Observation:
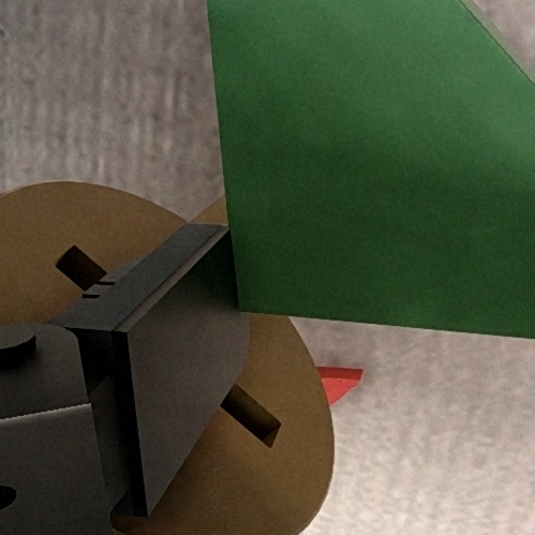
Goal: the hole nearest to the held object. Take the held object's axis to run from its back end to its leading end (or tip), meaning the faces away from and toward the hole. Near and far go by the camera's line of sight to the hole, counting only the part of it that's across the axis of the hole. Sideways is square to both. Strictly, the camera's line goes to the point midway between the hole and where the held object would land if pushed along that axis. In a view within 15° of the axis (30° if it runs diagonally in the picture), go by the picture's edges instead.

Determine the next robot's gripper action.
Tilt the held object's back end 2° up in the image and 4° away from the camera, pivoting on its leading end. Turn it 2° clockwise, as seen from its back end. Move the held object 1.8 mm up in the image and 3.6 mm away from the camera. Then guide it straight in.
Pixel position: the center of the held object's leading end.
(242, 300)
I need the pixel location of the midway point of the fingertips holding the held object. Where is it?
(495, 306)
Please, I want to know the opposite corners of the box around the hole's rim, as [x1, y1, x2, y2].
[52, 244, 281, 449]
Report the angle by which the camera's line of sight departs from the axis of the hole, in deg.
53
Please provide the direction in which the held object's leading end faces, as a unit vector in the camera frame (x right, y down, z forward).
[-0.71, 0.55, 0.45]
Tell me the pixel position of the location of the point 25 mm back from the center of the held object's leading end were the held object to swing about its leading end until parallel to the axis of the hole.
(362, 188)
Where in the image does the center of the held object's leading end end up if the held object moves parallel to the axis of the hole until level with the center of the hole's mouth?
(171, 366)
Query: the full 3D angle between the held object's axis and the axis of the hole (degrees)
4
